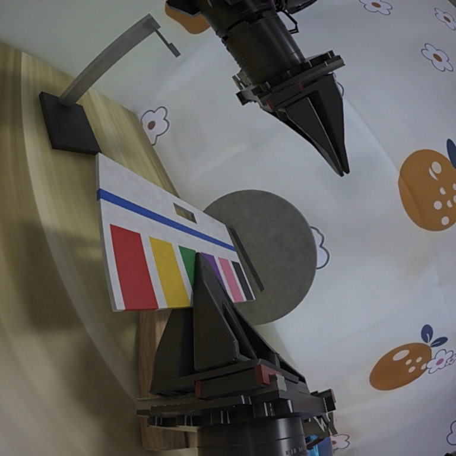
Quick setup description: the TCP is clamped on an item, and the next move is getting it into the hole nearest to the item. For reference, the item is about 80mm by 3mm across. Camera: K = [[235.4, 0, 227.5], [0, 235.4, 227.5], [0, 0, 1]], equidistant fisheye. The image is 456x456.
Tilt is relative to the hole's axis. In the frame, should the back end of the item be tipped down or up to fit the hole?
down
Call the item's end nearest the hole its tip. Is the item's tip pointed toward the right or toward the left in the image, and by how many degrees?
Toward the right, 6°
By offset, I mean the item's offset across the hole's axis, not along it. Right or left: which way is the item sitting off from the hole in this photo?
right
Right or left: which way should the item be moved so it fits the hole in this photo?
left
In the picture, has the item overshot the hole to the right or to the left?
It has overshot to the right.
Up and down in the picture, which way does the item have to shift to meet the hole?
Up
